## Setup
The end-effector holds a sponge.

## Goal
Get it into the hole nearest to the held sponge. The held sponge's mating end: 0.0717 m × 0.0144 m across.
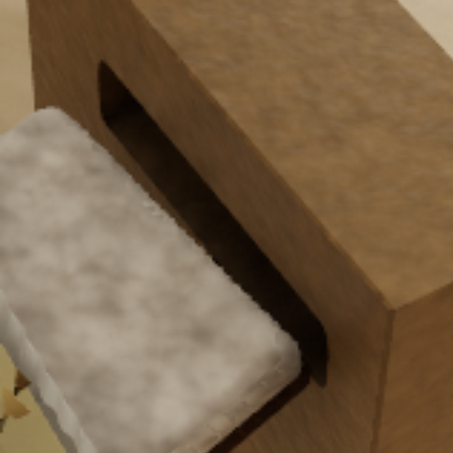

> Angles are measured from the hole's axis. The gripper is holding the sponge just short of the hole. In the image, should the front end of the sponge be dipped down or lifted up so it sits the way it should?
down
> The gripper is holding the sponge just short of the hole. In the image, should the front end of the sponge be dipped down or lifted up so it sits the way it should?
down
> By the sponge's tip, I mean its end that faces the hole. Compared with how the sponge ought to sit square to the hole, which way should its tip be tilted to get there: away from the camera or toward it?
Away from the camera
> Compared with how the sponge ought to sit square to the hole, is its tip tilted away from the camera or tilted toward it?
Toward it
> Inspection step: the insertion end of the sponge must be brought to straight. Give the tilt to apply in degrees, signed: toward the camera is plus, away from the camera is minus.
-15°
